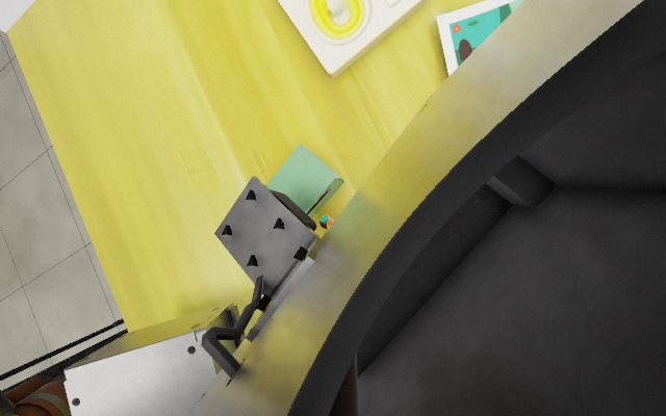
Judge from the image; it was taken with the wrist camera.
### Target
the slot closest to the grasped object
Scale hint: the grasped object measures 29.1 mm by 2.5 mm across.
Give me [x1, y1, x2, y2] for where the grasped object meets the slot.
[260, 150, 370, 260]
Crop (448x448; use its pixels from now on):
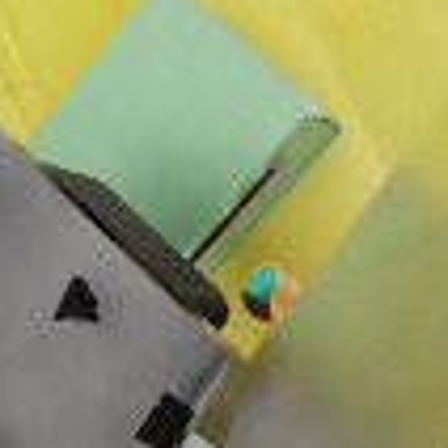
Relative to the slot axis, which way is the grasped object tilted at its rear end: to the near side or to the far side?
far side
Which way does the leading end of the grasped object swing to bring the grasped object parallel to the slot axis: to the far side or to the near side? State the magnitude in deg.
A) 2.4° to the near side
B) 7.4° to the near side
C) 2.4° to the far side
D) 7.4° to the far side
D
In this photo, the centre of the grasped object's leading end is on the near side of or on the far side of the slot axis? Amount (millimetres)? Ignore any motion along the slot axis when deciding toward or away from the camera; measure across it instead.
Hard to tell from this view: somewhere between 1.0 mm to the far side and 17.0 mm to the far side. I'd look again from closer, or from another side.
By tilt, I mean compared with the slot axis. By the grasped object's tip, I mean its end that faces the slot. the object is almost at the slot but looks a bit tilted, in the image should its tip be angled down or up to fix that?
its tip should be angled up.
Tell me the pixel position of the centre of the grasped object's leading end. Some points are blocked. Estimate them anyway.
[248, 276]
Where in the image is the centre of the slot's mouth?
[210, 239]
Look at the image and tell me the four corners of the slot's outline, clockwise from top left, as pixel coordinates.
[269, 168], [277, 169], [156, 306], [143, 309]
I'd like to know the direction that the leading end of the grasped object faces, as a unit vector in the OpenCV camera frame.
[-0.80, -0.60, 0.00]
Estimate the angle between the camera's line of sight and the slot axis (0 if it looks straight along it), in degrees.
78.3°
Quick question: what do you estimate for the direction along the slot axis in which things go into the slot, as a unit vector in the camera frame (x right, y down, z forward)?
[-0.71, -0.69, 0.14]
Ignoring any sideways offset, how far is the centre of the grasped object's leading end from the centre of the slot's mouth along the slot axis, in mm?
8.3 mm
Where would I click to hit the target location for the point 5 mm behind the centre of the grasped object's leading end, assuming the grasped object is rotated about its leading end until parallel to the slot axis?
[269, 296]
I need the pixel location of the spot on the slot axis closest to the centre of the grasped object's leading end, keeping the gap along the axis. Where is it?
[245, 273]
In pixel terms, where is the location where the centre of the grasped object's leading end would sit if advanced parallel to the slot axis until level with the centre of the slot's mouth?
[215, 243]
